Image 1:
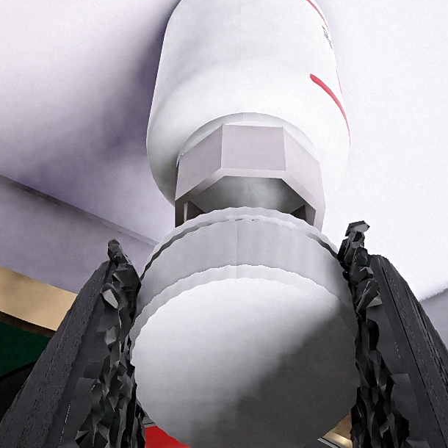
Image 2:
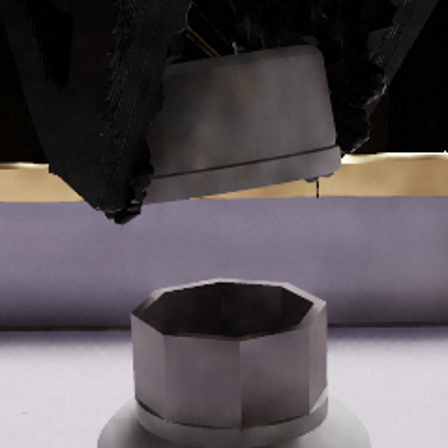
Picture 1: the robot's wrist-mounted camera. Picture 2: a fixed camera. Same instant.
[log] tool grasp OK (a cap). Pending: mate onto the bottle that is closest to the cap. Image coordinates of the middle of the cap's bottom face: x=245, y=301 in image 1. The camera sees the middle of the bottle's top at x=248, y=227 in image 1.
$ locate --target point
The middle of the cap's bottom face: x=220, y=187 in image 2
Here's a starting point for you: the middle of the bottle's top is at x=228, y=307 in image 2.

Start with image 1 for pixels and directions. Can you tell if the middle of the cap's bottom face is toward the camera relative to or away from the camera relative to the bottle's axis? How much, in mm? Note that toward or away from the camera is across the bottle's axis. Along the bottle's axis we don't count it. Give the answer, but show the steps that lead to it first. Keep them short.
Image 1: leading end at x=245, y=301, bottle at x=248, y=227
Image 2: leading end at x=220, y=187, bottle at x=228, y=307
Let g be the gap along the axis, d the offset away from image 1's camera, and s the offset to the right in image 1
s ≈ -0.5 mm
In image 1 it looks 10.1 mm out along the axis: 0.67 g + 0.74 d = 10.1
In image 2 it looks 14.7 mm out along the axis: 0.95 g - 0.28 d + 0.17 s = 14.7
Solving: g = 15.5 mm, d = -0.3 mm
Final answer: Toward, 0.3 mm
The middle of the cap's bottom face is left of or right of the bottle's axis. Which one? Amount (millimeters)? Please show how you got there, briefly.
Leading end at x=245, y=301, bottle at x=248, y=227
Gap along the axis ≈ 15.5 mm
Pushed straight on, it lands at x=245, y=225
Its miss has a component of 3.0 px left
Scale that way ≈ 6.46 px/mm
Offset = 3.0 / 6.46 = 0.5 mm
Final answer: Left, 0.5 mm
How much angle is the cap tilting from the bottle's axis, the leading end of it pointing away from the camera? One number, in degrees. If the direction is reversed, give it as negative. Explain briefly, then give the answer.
Leading end at x=245, y=301
10 mm back along its center line: x=245, y=347
If it were straight, that would be at x=245, y=360
The difference has a component of 11.7 px toward the camera
At about 4.91 px/mm, that's 11.7 / 4.91 = 2.4 mm
Its tail end leans asin(2.4 / 10) = 14° that way, so its leading end points away from the camera
Final answer: 14
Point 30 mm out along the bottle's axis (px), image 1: x=249, y=392
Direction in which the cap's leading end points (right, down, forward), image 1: [0.02, -0.46, 0.89]
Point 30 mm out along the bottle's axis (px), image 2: x=222, y=70
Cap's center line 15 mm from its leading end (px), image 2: x=201, y=66
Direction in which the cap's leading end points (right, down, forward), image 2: [0.16, 0.98, 0.07]
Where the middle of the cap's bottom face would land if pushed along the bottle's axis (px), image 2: x=224, y=307
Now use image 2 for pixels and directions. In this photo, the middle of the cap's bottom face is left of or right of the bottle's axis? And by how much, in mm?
Left, 0.6 mm
